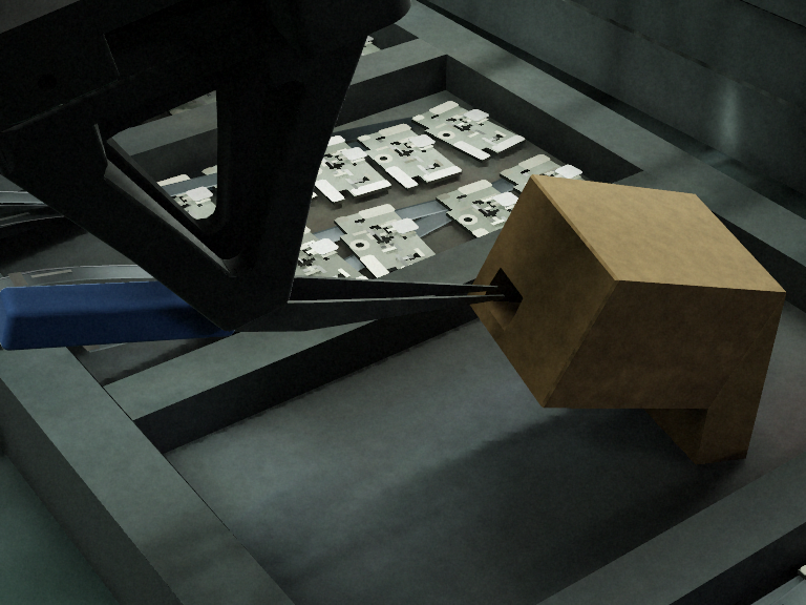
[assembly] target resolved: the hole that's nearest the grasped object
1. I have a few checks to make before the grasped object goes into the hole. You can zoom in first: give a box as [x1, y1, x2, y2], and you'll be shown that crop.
[360, 200, 560, 400]
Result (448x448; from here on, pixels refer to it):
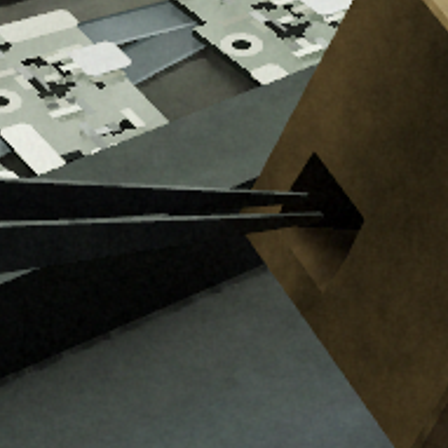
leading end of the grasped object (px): (314, 207)
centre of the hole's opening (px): (318, 222)
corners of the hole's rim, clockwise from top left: (312, 148), (366, 221), (324, 296), (272, 222)
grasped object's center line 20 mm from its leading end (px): (143, 216)
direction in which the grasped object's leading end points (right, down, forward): [0.86, -0.05, 0.51]
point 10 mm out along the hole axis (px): (239, 217)
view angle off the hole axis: 51 degrees
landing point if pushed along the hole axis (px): (322, 208)

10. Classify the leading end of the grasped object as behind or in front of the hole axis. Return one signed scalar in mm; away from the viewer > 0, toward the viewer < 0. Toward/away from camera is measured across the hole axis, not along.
-0.6

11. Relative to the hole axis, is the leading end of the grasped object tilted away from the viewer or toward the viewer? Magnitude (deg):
toward, 4 degrees

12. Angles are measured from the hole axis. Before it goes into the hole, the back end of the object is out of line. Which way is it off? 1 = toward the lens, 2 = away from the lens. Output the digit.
2
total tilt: 7 degrees
